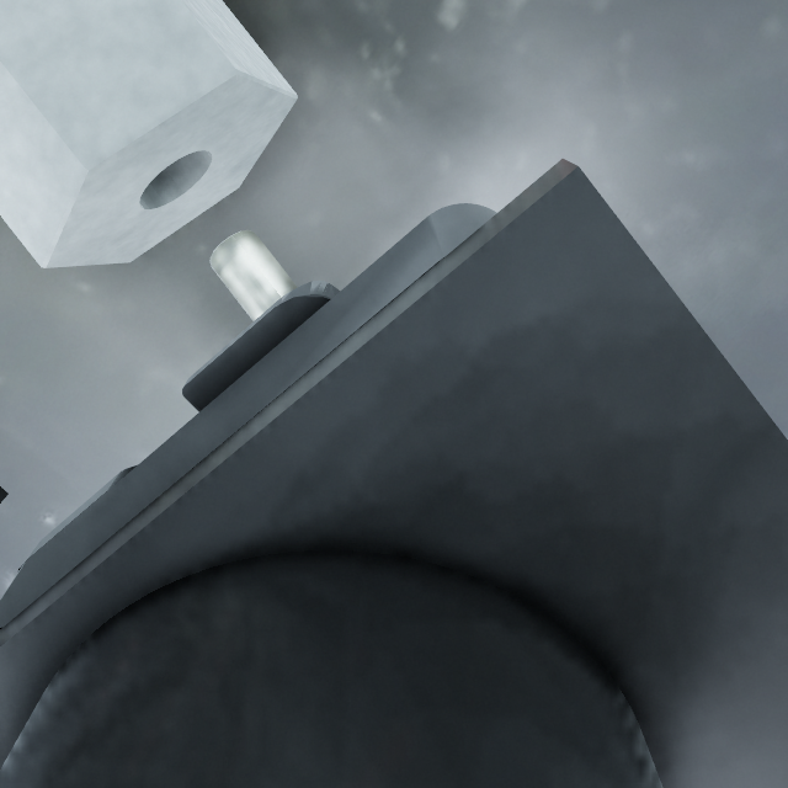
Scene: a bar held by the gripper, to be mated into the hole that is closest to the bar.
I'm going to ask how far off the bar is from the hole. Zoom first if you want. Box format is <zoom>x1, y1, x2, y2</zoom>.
<zoom>80, 60, 320, 300</zoom>
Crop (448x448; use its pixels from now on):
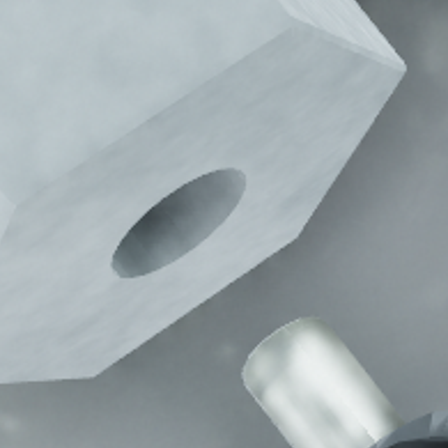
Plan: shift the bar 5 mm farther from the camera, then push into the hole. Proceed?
No. That move goes the wrong way. Swing the bar's rear end 4° farther from the camera, pivoting on its leading end. Shift the bar 5 mm closer to the camera. Then guide it straight in.
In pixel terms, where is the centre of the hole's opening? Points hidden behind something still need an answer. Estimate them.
(179, 224)
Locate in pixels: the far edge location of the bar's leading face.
(289, 358)
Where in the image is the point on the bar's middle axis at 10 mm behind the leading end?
(335, 417)
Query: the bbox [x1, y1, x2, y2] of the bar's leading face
[236, 310, 321, 378]
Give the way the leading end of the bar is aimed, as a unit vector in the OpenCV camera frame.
[-0.61, -0.78, 0.08]
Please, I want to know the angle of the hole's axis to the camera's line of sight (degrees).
70
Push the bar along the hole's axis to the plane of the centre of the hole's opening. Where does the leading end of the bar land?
(192, 235)
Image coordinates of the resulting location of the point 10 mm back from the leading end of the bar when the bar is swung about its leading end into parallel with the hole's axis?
(336, 417)
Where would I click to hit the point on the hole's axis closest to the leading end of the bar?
(269, 336)
